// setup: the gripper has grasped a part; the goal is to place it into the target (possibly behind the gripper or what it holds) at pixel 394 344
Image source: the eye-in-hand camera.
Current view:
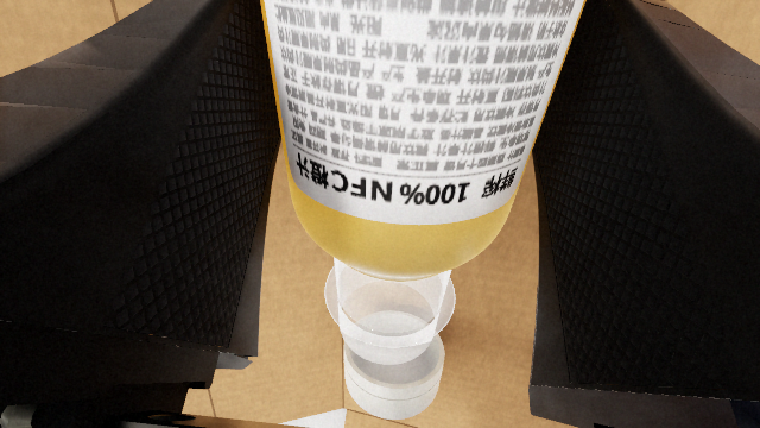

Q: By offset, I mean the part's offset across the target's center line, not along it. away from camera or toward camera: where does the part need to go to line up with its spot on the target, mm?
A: away from camera, 5.9 mm

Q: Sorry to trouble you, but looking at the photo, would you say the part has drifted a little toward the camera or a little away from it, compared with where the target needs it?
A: toward

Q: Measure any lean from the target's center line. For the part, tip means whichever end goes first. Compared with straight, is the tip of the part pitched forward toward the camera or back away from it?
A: The tip is pitched back away from the camera.

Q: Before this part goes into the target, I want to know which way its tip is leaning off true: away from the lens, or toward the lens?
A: Away from the lens
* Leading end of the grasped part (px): (387, 317)
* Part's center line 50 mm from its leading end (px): (398, 202)
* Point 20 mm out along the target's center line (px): (398, 303)
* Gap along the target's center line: 17.9 mm
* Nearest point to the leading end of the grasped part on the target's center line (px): (397, 307)
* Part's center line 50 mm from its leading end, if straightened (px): (397, 183)
